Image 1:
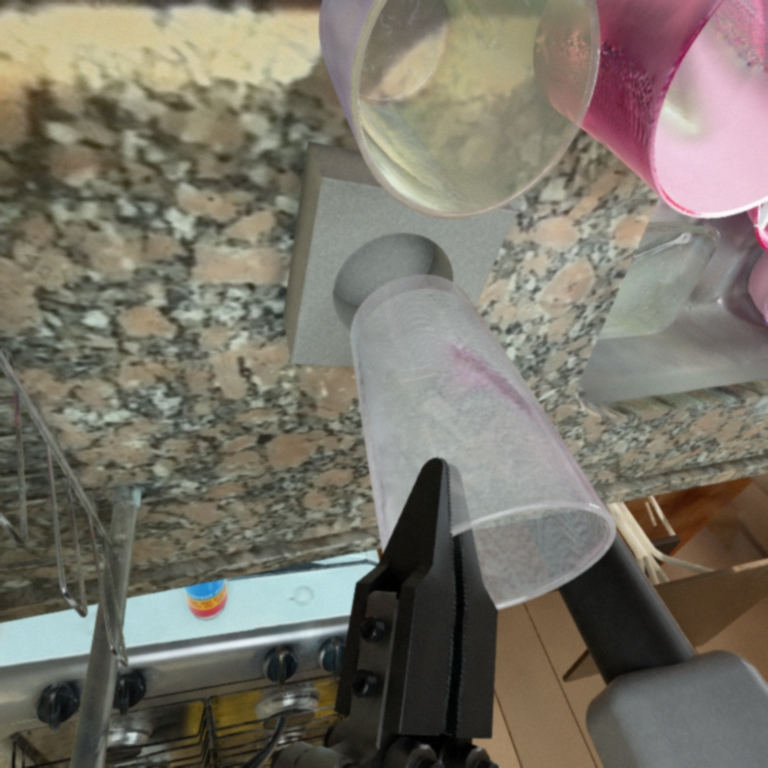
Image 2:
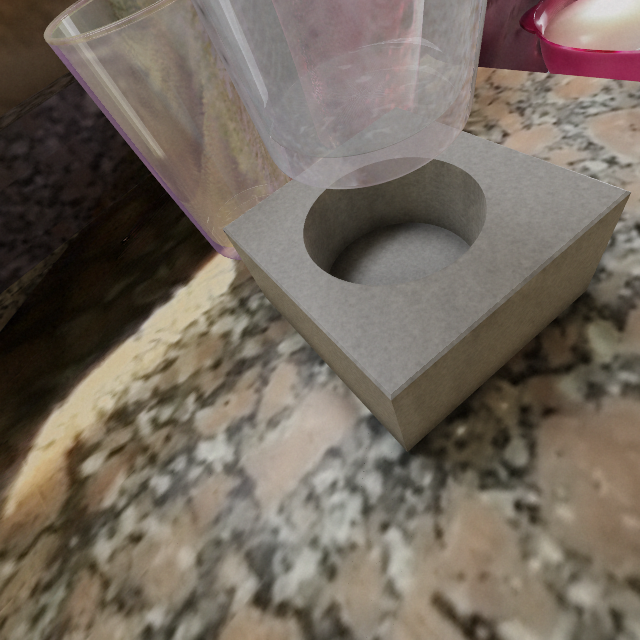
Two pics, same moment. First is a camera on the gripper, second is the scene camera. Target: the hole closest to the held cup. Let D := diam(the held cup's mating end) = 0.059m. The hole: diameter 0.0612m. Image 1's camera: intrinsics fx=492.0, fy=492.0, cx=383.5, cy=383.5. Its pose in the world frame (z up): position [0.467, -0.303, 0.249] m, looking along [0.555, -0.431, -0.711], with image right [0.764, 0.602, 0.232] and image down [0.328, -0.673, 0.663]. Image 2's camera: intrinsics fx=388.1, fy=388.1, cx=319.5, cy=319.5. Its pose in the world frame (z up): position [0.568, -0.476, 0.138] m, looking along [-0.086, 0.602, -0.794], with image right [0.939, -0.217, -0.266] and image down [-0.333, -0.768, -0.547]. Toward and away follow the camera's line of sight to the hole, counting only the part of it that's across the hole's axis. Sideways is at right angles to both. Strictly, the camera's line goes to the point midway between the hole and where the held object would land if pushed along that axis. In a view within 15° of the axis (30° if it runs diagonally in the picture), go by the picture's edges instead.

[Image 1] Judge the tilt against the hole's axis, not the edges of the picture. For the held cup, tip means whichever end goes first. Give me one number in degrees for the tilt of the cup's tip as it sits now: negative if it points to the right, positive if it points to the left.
-3°
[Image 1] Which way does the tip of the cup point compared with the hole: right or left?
Right
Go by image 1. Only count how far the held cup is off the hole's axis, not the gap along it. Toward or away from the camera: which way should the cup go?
Away from the camera
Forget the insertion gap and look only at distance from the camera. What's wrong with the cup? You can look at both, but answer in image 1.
Too close to the camera.
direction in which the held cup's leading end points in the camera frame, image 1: [-0.20, -0.70, 0.69]
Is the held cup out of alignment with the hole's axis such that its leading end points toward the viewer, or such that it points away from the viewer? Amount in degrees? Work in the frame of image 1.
toward, 1°
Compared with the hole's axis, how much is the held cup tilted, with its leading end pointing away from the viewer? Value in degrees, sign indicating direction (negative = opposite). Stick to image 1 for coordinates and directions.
-1
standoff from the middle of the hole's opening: 32.6 mm
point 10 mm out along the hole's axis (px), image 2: (385, 190)
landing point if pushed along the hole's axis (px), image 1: (393, 287)
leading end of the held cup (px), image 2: (365, 123)
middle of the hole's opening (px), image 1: (394, 291)
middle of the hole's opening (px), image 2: (389, 214)
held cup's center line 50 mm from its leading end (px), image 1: (442, 408)
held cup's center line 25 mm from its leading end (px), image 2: (347, 20)
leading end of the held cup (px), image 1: (411, 325)
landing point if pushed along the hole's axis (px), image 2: (381, 213)
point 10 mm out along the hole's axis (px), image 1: (399, 302)
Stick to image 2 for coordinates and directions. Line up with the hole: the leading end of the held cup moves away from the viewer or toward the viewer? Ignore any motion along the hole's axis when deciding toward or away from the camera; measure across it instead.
toward
